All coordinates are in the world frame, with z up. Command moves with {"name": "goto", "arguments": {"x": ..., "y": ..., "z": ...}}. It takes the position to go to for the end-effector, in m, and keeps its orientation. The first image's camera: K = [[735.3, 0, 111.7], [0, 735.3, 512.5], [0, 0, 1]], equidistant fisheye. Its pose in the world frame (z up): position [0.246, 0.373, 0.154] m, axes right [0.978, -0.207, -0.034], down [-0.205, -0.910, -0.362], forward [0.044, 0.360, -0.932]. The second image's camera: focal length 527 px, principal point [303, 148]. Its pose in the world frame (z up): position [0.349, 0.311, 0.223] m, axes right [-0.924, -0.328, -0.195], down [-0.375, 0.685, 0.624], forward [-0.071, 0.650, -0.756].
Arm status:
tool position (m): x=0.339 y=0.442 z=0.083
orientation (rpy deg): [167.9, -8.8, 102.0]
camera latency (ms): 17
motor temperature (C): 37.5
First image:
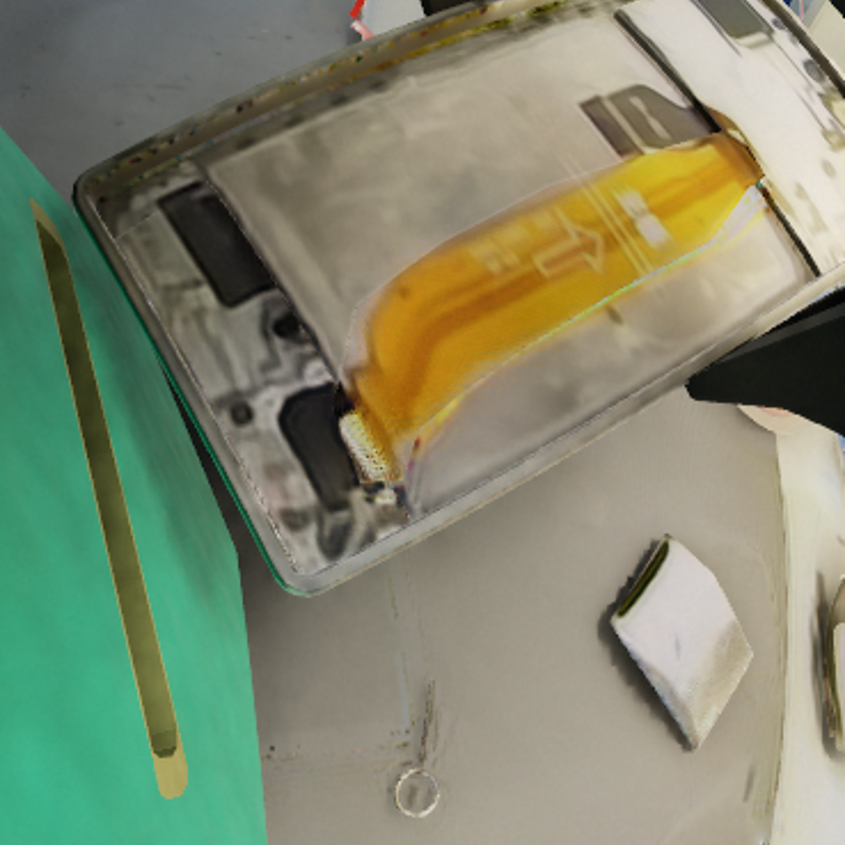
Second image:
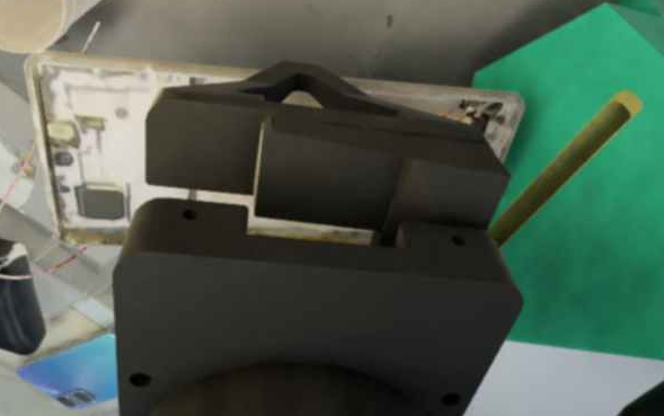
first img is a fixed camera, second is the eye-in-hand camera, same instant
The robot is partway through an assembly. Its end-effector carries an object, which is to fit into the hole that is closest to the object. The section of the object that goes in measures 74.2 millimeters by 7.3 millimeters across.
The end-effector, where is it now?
x=0.339 y=0.442 z=0.083
